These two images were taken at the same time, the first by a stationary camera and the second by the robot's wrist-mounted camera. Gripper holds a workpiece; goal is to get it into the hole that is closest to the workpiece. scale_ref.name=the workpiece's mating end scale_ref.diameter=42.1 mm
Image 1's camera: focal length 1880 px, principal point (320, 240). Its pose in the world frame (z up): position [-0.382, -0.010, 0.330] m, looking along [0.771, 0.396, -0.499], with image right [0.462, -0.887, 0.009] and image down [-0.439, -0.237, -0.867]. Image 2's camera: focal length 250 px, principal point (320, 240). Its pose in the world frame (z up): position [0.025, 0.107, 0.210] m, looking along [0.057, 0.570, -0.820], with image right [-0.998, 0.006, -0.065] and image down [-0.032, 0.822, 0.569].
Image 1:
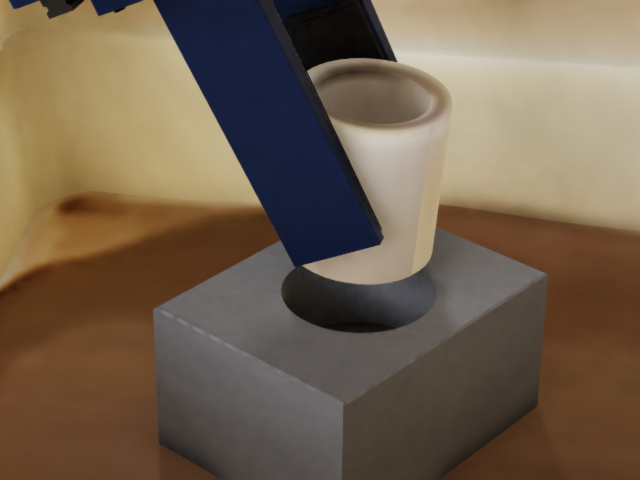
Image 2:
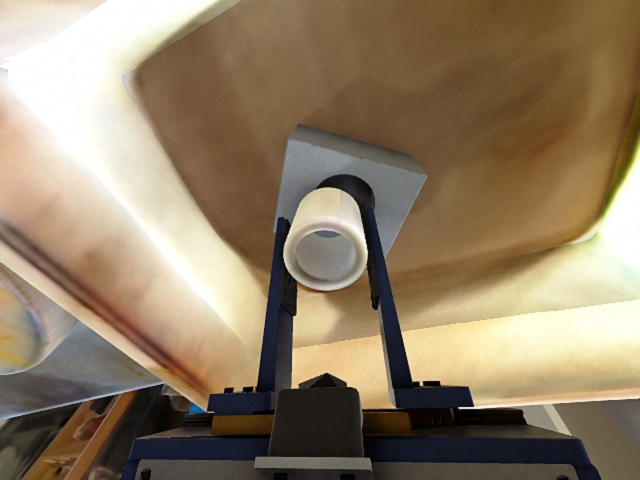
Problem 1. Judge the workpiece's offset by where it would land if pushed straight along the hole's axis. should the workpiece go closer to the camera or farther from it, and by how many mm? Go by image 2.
closer to the camera, 5.2 mm
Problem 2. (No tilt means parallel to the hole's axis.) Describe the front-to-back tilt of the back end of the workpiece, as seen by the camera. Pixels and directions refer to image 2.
Leaning toward the camera
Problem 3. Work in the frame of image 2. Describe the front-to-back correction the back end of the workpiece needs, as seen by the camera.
Leaning away from the camera
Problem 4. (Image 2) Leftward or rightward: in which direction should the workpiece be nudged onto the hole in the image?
Rightward
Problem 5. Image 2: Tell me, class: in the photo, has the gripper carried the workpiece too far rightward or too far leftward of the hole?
It has carried it too far leftward.
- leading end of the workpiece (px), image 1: (357, 244)
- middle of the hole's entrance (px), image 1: (358, 290)
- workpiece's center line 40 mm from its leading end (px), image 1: (371, 119)
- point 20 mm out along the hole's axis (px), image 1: (360, 228)
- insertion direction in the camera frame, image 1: [-0.01, 0.87, 0.50]
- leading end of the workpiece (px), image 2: (328, 217)
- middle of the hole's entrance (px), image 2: (342, 205)
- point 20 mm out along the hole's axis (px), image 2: (343, 219)
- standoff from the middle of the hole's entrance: 8.7 mm
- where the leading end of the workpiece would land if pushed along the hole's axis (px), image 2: (328, 211)
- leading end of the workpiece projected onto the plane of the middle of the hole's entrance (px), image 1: (357, 270)
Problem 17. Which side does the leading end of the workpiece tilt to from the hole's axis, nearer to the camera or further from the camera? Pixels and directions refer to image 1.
further
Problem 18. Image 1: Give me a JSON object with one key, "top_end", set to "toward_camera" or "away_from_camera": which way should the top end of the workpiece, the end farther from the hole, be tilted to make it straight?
{"top_end": "away_from_camera"}
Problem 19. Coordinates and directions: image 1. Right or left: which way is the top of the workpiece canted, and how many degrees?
Right, 4.4 degrees
